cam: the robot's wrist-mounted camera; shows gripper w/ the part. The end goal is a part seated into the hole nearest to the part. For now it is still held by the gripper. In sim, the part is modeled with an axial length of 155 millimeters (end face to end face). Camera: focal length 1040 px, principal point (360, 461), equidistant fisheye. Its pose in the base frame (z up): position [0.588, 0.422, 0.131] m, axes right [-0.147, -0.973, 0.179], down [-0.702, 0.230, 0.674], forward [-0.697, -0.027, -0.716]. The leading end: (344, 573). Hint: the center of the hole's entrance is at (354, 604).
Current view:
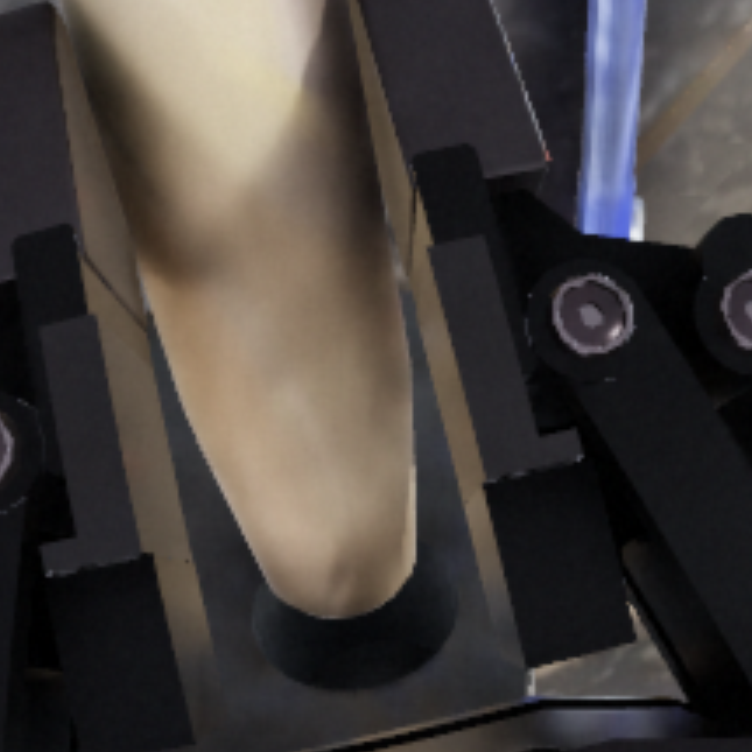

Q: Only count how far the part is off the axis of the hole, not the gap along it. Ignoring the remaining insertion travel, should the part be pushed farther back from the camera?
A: No.
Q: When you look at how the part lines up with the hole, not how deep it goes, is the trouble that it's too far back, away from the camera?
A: Yes
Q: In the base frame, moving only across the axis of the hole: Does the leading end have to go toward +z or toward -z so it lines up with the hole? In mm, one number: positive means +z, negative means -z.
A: 2.2
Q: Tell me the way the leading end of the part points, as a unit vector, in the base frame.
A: [-1.00, -0.01, 0.01]
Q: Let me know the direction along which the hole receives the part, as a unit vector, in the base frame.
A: [-1.00, 0.00, 0.00]
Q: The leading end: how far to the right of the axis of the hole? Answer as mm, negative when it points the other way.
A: -0.2
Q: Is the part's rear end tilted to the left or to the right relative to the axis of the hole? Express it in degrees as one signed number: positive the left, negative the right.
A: 0
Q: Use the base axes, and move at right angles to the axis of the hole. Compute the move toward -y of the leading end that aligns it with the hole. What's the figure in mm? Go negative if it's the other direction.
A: 0.2
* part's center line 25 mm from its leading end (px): (297, 394)
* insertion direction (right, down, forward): [0.15, 0.70, 0.70]
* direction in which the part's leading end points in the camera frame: [0.16, 0.71, 0.69]
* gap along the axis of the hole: 2.8 mm
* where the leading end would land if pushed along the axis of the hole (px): (348, 589)
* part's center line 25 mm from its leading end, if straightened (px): (300, 396)
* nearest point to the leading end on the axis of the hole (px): (350, 588)
